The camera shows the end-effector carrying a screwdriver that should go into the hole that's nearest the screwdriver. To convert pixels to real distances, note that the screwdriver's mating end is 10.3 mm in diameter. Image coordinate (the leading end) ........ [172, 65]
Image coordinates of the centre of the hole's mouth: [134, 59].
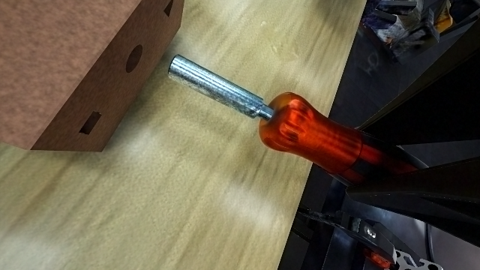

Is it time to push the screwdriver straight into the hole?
Not yet. Swing the screwdriver's back end 4° toward the bottom of the picture and 5° further from the camera, pivoting on its leading end. Shift the screwdriver 5.2 mm toward the bottom of the picture and 3.6 mm nearer to the camera. Then slide it straight in.
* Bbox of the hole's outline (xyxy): [125, 44, 142, 72]
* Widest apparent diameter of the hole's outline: 31 px
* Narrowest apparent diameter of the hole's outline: 11 px
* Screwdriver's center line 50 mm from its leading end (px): [275, 117]
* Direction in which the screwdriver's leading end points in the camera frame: [-0.88, -0.40, -0.24]
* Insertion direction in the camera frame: [-0.83, -0.44, -0.33]
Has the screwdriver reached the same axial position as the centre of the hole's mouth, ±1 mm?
No
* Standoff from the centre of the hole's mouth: 11.8 mm
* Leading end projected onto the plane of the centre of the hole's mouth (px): [143, 48]
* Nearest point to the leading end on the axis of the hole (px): [165, 76]
